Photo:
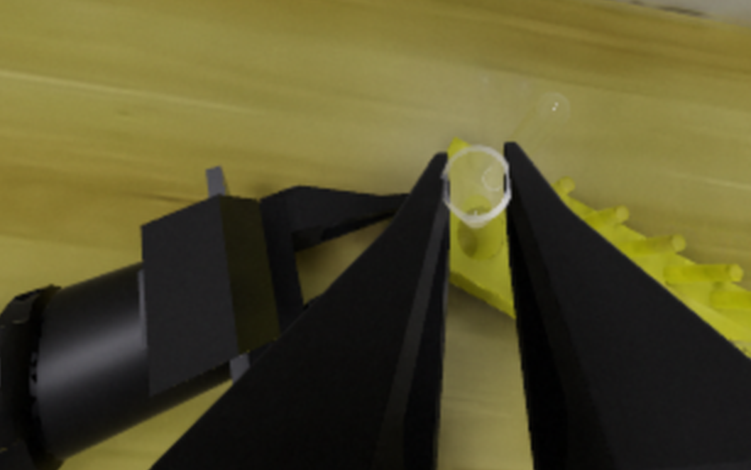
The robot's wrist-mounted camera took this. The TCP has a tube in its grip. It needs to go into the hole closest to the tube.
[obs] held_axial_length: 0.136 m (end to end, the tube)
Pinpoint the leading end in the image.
(476, 211)
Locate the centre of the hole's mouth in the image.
(481, 232)
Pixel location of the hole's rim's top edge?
(481, 206)
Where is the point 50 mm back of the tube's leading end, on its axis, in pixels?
(476, 205)
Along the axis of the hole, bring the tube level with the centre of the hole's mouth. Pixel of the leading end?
(475, 212)
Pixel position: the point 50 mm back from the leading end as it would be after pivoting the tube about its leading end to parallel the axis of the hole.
(494, 192)
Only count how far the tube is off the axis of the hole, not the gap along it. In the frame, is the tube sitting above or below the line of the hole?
Above
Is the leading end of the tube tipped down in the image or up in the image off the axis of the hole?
up
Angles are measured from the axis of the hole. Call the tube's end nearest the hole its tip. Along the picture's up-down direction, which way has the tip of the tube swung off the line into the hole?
Upward
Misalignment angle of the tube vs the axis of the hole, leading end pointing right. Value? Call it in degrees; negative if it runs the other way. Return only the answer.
8
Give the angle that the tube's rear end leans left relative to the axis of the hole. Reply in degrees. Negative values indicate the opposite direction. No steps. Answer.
8
